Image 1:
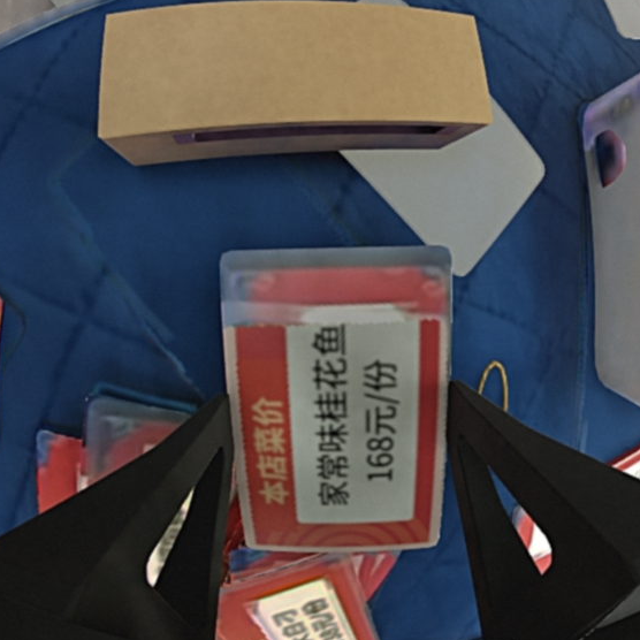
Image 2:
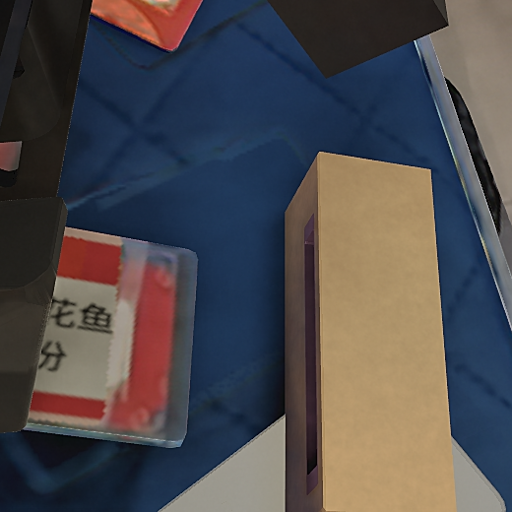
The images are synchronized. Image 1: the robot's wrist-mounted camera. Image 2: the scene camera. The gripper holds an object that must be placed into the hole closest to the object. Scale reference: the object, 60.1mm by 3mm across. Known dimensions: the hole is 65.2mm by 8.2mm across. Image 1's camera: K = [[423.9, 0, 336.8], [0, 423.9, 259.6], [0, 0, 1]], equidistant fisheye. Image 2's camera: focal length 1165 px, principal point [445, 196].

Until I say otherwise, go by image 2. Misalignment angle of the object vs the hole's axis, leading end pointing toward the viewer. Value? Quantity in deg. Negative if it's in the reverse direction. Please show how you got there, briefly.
If it were straight, the object would be seen about 80° from end-on
It's seen about 82° from end-on
Its tail end leans 82 - 80 = 2° away from the viewer, so its leading end points toward the viewer
=> 2
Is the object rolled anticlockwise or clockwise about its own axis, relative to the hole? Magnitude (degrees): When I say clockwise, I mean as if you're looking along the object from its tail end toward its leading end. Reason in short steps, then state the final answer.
Across its leading end, its midline runs from [184, 443] to [197, 256]
Matched to the hole, that would run from [178, 456] to [203, 241]
So it's rolled about 13° anticlockwise
=> 13° anticlockwise
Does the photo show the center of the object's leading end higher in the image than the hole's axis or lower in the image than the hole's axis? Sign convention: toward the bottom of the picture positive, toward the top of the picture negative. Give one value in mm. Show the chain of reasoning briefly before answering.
Leading end at [191, 343], hole at [310, 346]
Gap along the axis ≈ 29.8 mm
Pushed straight in, it lands at [307, 354]
Its miss has a component of 8.3 px toward the bottom of the picture
Scale that way ≈ 3.93 px/mm
Offset = 8.3 / 3.93 = 2.1 mm
=> 2.1
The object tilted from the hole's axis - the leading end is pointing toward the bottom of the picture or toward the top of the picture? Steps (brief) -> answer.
Leading end at [191, 343]
30 mm back along its center line: [67, 324]
If it were straight, that would be at [66, 331]
The difference has a component of 7.3 px toward the top of the picture
At about 4.21 px/mm, that's 7.3 / 4.21 = 1.7 mm
Its tail end leans asin(1.7 / 30) = 3° that way, so its leading end points toward the bottom of the picture
=> down
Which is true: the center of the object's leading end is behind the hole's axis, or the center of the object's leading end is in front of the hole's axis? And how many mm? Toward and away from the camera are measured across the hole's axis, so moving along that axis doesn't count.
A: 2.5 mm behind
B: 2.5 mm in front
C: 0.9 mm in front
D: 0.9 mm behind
A
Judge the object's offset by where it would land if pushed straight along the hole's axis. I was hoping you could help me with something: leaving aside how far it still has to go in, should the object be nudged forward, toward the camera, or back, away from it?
forward
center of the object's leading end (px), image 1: [334, 247]
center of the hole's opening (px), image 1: [324, 130]
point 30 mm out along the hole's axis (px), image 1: [334, 248]
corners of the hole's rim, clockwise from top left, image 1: [191, 133], [447, 126], [434, 133], [195, 142]
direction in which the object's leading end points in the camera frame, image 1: [-0.02, -1.00, -0.03]
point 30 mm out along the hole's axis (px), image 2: [193, 335]
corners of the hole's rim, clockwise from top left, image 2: [313, 228], [317, 465], [307, 476], [304, 242]
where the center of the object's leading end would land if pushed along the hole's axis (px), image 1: [325, 133]
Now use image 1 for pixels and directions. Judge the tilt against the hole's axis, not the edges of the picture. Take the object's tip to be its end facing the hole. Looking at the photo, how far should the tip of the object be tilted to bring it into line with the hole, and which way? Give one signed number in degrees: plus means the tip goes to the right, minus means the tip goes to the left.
-4°
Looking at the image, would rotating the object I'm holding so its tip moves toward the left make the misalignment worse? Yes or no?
No
